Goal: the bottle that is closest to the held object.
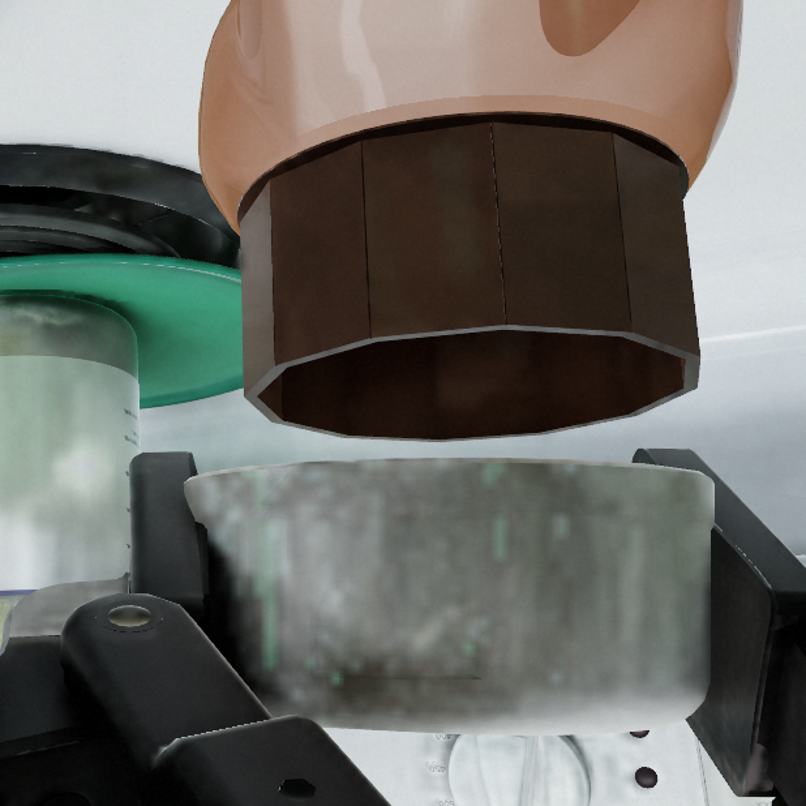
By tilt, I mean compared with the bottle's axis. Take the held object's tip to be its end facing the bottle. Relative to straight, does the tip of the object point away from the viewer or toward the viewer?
toward
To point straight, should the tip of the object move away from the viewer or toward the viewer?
away
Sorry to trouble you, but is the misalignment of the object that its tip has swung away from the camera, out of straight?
No
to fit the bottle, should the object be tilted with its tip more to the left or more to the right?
left
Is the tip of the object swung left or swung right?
It's swung right.
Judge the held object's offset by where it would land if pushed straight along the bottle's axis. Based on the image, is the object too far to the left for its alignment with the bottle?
Yes
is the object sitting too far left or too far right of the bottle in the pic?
too far left
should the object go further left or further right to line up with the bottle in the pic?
further right
